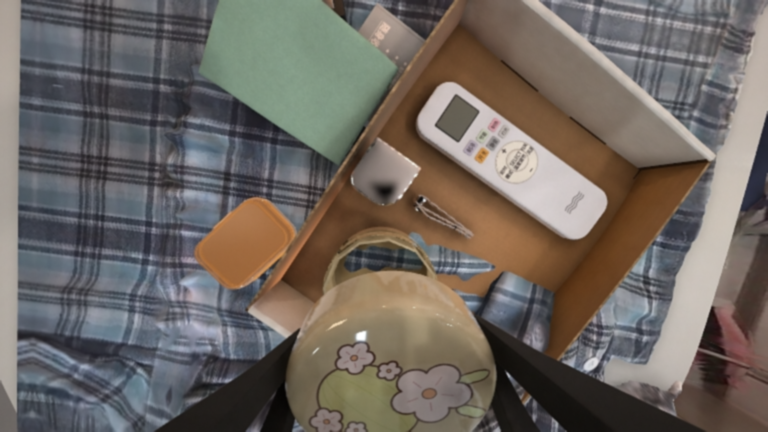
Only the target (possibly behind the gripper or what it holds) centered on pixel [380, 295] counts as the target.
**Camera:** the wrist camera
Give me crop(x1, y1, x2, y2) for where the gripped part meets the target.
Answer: crop(210, 72, 570, 432)
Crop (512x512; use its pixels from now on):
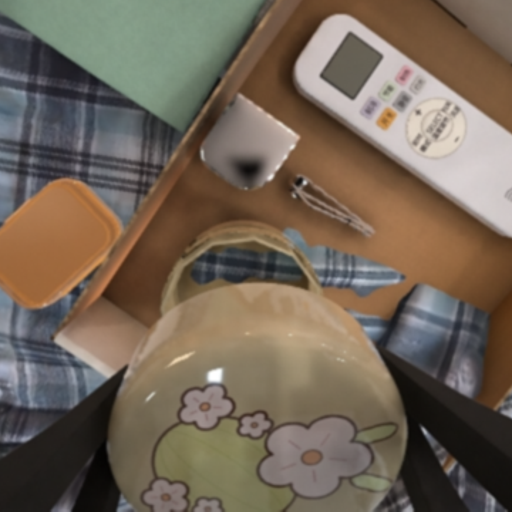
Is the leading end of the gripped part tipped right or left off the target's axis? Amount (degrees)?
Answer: 0°
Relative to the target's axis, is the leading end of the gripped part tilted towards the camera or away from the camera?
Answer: towards
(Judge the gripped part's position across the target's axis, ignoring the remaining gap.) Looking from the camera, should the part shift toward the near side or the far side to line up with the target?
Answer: Near side
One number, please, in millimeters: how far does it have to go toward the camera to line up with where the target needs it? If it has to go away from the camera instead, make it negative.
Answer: +5.5 mm
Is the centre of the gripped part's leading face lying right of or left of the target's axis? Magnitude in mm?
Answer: right, 3.1 mm
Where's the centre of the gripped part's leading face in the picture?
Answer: [255, 395]
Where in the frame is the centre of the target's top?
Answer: [243, 317]
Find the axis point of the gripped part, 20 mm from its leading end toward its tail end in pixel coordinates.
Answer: [260, 468]
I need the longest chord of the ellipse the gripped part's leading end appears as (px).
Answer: 256 px
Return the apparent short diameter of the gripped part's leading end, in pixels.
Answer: 202 px
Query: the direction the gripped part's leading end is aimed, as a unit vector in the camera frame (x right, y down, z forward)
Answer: [-0.03, -0.29, 0.96]
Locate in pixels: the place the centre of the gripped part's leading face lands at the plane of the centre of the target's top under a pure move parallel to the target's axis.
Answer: [251, 330]
